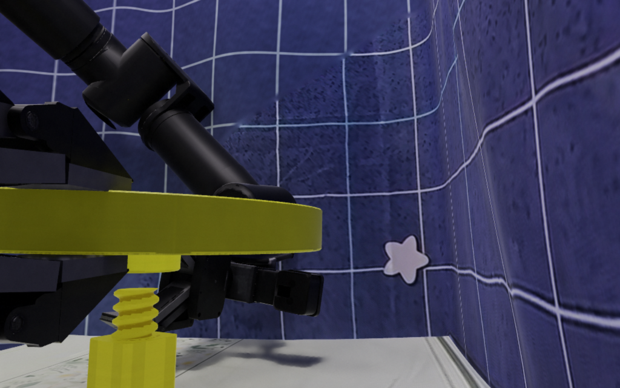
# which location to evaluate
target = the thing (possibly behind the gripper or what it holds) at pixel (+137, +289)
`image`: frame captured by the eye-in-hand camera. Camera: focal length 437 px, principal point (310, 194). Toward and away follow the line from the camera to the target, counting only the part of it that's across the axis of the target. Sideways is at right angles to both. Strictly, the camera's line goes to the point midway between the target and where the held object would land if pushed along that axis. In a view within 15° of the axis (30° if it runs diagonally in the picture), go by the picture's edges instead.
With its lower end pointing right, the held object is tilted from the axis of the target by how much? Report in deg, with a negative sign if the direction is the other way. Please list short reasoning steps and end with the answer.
Lower end at (139, 269)
30 mm back along its center line: (143, 213)
If it were straight, that would be at (142, 213)
The difference has a component of 0.3 px right
At about 1.97 px/mm, that's 0.3 / 1.97 = 0.2 mm
Its top leans asin(0.2 / 30) = 0° that way
So: 0

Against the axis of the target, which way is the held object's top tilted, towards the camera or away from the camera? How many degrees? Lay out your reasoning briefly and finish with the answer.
If it were straight, the held object would be seen about 89° from end-on
It's seen about 85° from end-on
Its top leans 89 - 85 = 4° towards the camera, so its lower end points away from the camera
So: 4 degrees towards

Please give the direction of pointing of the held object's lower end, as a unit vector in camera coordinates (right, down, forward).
[-0.02, 1.00, -0.09]

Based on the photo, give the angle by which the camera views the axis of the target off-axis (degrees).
87

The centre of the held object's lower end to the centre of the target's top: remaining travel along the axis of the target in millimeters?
9.6 mm

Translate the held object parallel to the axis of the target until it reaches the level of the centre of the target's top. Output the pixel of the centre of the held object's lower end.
(138, 288)
